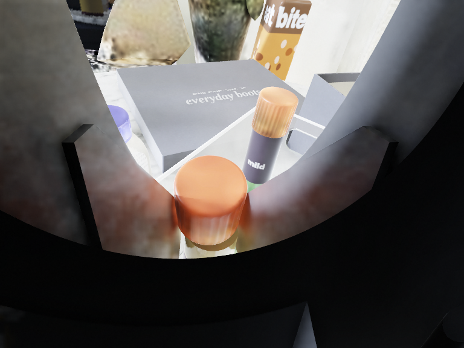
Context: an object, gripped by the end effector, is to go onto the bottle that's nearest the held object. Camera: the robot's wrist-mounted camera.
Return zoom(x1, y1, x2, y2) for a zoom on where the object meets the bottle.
zoom(150, 140, 300, 290)
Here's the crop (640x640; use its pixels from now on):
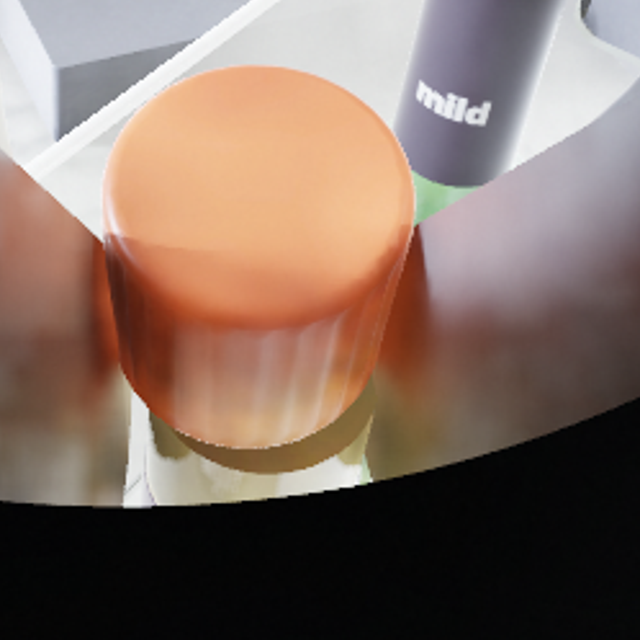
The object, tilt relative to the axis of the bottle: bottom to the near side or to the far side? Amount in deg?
far side, 10 degrees
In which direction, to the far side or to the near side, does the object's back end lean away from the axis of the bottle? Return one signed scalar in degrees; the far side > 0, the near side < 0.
-10
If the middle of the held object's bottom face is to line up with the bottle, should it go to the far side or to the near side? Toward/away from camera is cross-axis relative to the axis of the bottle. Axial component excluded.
near side
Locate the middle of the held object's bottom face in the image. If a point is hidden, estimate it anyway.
(249, 320)
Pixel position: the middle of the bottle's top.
(266, 370)
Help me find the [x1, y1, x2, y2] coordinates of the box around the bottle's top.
[152, 280, 379, 473]
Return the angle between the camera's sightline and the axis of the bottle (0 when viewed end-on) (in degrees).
36 degrees
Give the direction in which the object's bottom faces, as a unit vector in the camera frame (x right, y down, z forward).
[-0.11, 0.59, 0.80]
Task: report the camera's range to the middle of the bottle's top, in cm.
10.3 cm
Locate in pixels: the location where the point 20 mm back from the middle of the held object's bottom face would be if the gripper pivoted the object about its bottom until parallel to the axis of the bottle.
(268, 157)
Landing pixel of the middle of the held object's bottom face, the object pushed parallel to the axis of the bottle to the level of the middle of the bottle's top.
(246, 345)
